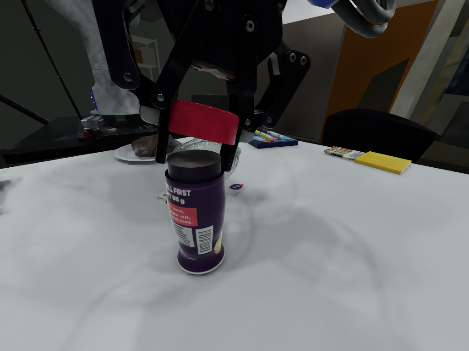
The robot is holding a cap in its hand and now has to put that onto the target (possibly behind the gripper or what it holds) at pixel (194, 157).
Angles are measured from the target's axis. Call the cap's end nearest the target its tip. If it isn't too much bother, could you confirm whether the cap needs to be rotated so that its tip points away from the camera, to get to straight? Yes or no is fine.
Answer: Yes
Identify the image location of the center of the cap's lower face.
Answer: (201, 137)
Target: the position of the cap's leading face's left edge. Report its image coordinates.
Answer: (167, 130)
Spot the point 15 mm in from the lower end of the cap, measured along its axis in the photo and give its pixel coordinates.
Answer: (205, 117)
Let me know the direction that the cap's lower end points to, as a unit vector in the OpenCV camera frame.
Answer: [-0.22, 0.95, 0.21]
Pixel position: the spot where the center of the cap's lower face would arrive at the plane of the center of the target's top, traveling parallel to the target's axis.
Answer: (202, 157)
